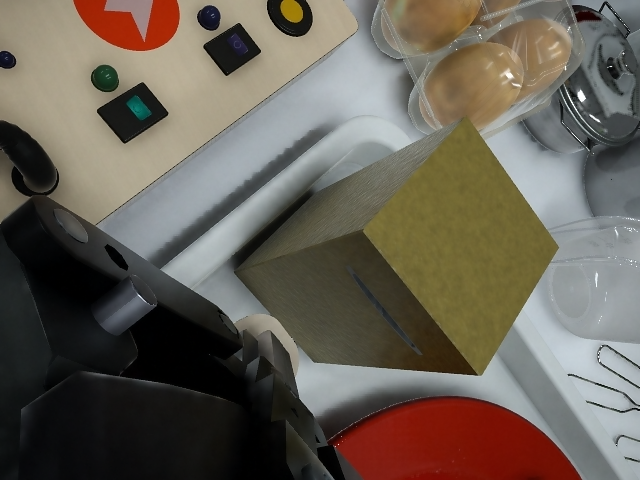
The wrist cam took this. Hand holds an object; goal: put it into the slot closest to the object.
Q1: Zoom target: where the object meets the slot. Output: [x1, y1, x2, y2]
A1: [190, 160, 460, 430]
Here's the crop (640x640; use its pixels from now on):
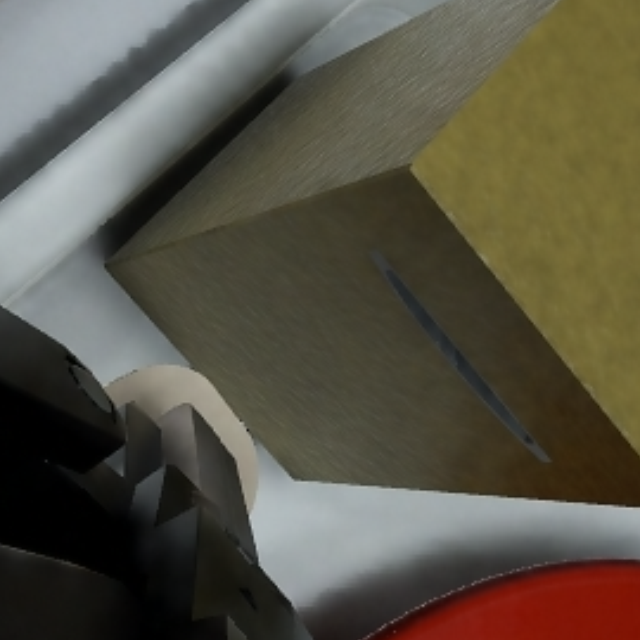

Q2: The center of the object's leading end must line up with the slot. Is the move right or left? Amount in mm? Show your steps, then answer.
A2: Leading end at (227, 407), slot at (457, 359)
Gap along the axis ≈ 19.3 mm
Pushed straight in, it lands at (309, 315)
Its miss has a component of 141.3 px left
Scale that way ≈ 7.05 px/mm
Offset = 141.3 / 7.05 = 20.0 mm
=> 20.0 mm right

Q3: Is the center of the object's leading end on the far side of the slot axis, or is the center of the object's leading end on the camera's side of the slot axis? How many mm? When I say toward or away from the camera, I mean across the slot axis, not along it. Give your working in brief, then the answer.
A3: Leading end at (227, 407), slot at (457, 359)
Gap along the axis ≈ 19.3 mm
Pushed straight in, it lands at (309, 315)
Its miss has a component of 62.2 px away from the camera
Scale that way ≈ 2.99 px/mm
Offset = 62.2 / 2.99 = 20.8 mm
=> 20.8 mm to the far side

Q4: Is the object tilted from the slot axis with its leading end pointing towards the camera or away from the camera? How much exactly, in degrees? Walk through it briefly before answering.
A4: Leading end at (227, 407)
10 mm back along its center line: (179, 454)
If it were straight, that would be at (181, 458)
The difference has a component of 1.4 px towards the camera
At about 1.96 px/mm, that's 1.4 / 1.96 = 0.7 mm
Its back end leans asin(0.7 / 10) = 4° that way, so its leading end points away from the camera
=> 4° away

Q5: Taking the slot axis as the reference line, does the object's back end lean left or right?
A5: Left

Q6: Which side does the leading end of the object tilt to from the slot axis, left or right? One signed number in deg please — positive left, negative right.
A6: -3
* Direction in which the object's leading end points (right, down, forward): [0.63, -0.57, 0.53]
